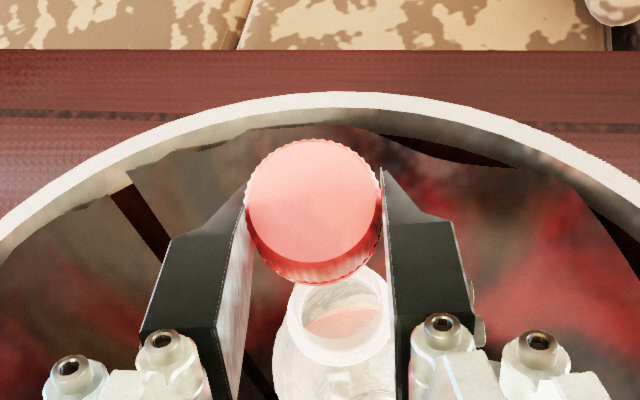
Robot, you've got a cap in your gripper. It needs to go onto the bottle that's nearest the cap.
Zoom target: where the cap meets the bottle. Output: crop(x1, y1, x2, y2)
crop(130, 40, 490, 400)
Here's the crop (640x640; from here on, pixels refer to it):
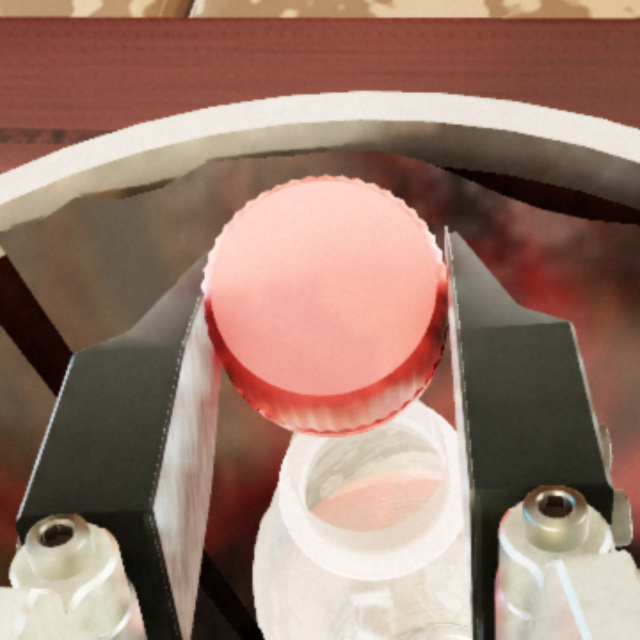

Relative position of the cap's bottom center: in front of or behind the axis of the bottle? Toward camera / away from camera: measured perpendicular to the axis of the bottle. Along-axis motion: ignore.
behind

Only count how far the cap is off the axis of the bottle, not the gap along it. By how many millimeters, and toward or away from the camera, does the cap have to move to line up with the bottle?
3.8 mm toward the camera.

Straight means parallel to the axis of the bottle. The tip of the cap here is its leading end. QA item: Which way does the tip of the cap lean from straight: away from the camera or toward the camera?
The tip leans 15° away from the camera.

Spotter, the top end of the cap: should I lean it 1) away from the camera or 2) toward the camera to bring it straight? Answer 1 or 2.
1
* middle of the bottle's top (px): [373, 481]
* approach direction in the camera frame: [0.14, 0.53, 0.83]
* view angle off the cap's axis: 17°
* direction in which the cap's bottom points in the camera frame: [0.06, 0.32, 0.95]
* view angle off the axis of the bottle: 24°
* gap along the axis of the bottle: 44.8 mm
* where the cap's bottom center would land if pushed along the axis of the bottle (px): [371, 460]
